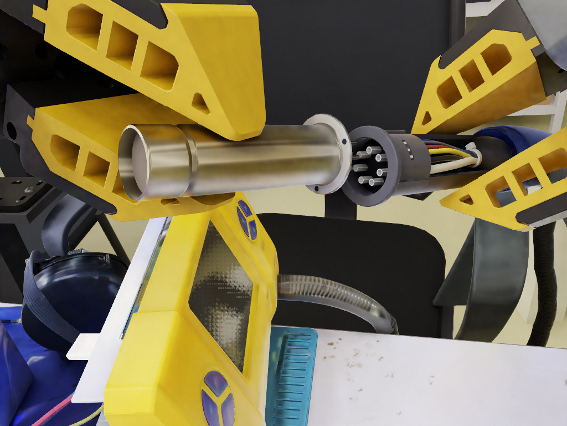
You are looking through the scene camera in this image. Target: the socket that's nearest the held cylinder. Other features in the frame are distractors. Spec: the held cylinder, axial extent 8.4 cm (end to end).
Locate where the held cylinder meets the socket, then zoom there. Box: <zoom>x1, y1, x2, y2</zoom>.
<zoom>190, 70, 410, 290</zoom>
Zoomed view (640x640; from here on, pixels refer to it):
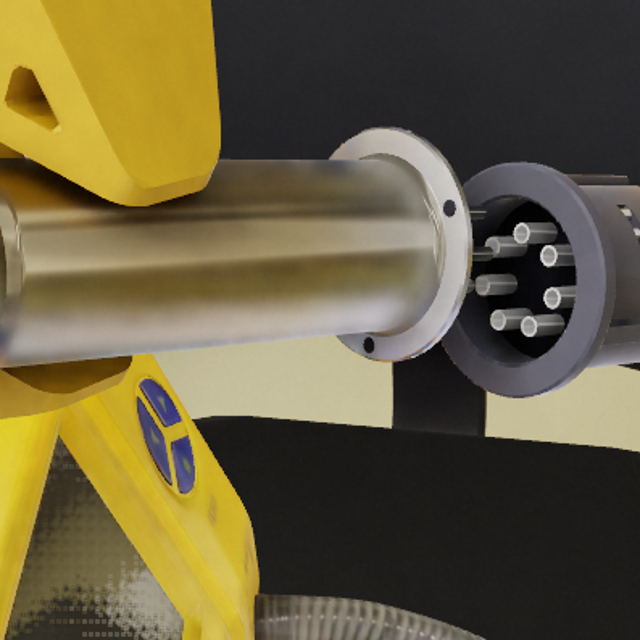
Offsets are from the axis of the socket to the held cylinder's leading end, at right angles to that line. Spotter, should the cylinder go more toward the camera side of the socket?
Yes
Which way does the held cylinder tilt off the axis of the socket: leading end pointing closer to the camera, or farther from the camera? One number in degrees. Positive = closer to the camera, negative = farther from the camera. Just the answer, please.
-1
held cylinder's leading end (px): (456, 242)
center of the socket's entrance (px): (509, 281)
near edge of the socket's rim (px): (575, 279)
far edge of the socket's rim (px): (448, 283)
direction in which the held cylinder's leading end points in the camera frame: [0.77, -0.11, 0.63]
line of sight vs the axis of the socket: 42°
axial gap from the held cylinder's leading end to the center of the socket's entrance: 2.9 mm
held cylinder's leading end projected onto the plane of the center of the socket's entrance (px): (472, 241)
